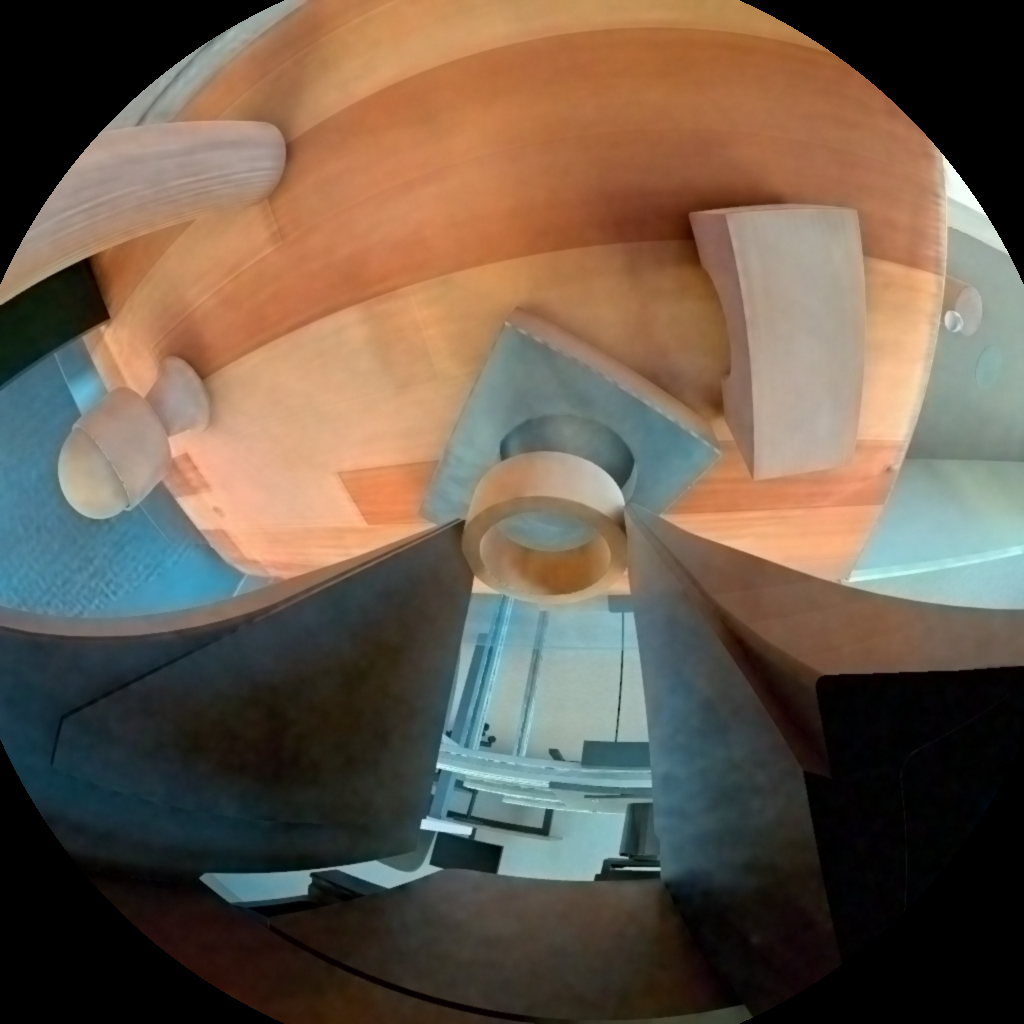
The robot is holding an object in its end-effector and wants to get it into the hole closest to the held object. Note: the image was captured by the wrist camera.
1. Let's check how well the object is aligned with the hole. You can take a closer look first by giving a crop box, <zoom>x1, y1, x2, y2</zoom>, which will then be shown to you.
<zoom>400, 350, 710, 660</zoom>
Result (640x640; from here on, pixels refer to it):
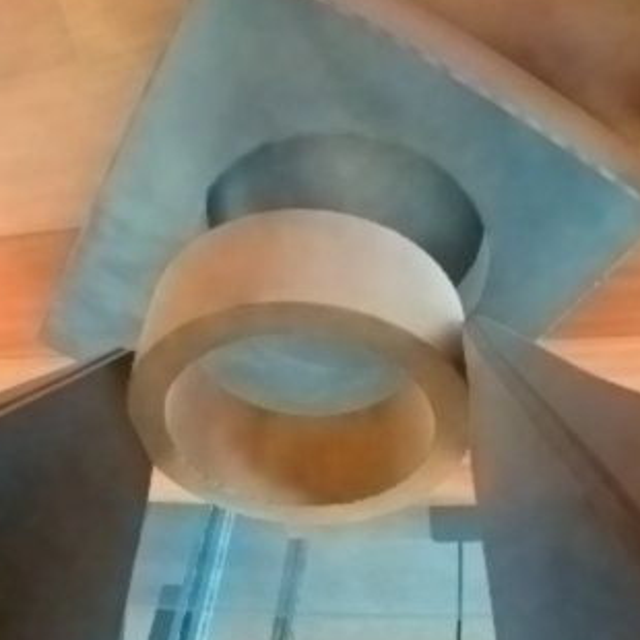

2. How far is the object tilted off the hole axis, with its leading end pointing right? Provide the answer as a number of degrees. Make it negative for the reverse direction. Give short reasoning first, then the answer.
Leading end at (306, 337)
10 mm back along its center line: (301, 397)
If it were straight, that would be at (296, 396)
The difference has a component of 5.5 px right
At about 8.55 px/mm, that's 5.5 / 8.55 = 0.6 mm
Its rear end leans asin(0.6 / 10) = 3° that way, so its leading end points left
Final answer: -3

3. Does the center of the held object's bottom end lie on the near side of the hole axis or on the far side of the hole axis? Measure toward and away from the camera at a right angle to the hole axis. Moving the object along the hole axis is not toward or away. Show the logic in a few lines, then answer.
Leading end at (306, 337), hole at (338, 262)
Gap along the axis ≈ 13.2 mm
Pushed straight in, it lands at (318, 272)
Its miss has a component of 13.3 px to the far side
Scale that way ≈ 5.71 px/mm
Offset = 13.3 / 5.71 = 2.3 mm
Final answer: Far side

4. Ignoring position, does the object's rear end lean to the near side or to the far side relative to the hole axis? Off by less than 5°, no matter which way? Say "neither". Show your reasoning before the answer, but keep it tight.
If it were straight, the object would be seen about 44° from end-on
It's seen about 45° from end-on
Its rear end leans 45 - 44 = 1° to the far side, so its leading end points to the near side
Final answer: neither

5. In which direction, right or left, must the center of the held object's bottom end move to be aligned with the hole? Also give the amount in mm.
Right, 2.6 mm

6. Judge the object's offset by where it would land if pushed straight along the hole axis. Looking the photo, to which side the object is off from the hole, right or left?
Left
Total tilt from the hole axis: 4°
